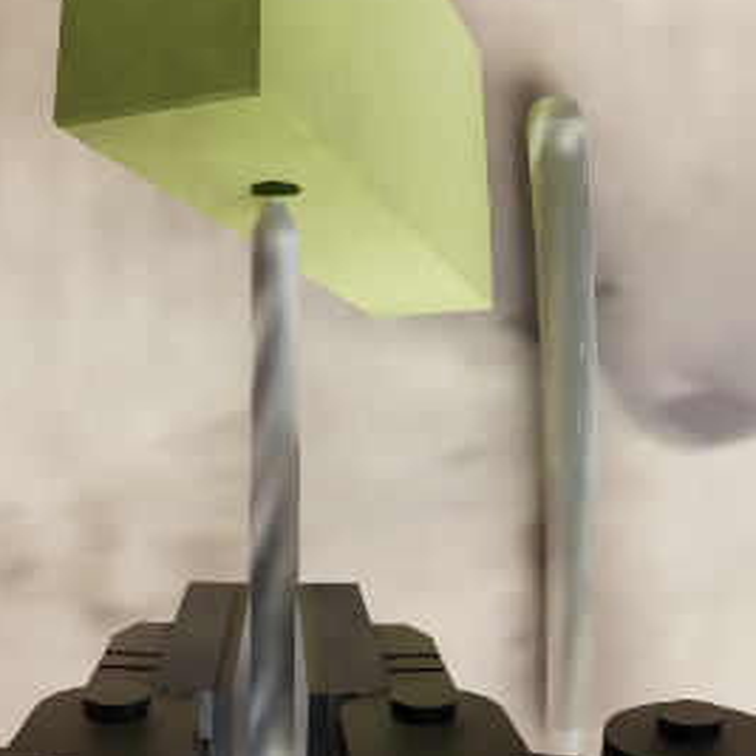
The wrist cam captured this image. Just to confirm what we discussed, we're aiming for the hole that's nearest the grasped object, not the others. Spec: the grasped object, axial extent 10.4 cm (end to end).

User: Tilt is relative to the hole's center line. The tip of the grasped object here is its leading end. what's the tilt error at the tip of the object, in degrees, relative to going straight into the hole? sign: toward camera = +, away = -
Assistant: +13°
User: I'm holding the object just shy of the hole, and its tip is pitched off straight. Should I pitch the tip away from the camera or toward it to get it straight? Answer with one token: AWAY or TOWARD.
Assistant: AWAY
